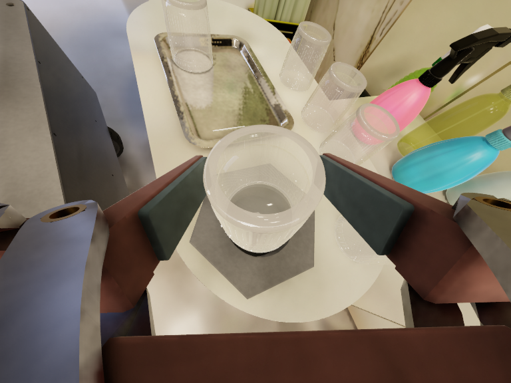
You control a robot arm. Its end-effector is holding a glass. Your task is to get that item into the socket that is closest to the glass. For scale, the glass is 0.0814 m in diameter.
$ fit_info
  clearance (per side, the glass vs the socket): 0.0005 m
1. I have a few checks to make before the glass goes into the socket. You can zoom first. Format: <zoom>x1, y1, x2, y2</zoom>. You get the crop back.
<zoom>150, 160, 310, 320</zoom>
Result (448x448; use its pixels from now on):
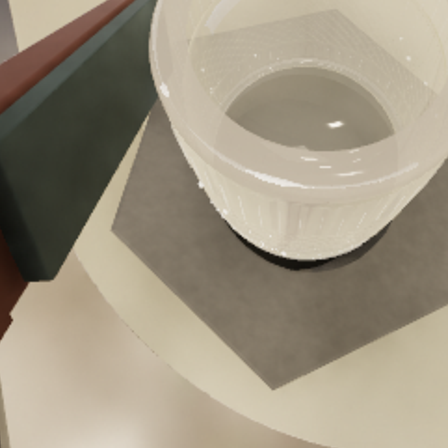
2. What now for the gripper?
Swing the glass's tail end 11 degrees to the right and 2 degrees toward the bottom of the picture, pivoting on its leading end. Shift the glass 4.1 mm to the right and 3.6 mm toward the bottom of the picture. Then push it straight in.
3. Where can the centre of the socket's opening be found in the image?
(310, 164)
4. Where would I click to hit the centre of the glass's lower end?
(306, 150)
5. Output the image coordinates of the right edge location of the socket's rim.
(402, 168)
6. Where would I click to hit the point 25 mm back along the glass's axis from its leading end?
(308, 129)
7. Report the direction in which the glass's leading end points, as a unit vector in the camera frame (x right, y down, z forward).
[-0.01, 0.41, 0.91]
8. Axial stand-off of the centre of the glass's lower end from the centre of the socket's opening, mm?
Can't tell exactly at this size: probably 7 to 26 mm. A closer look would help.
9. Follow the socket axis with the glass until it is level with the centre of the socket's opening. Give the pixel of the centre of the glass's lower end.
(300, 155)
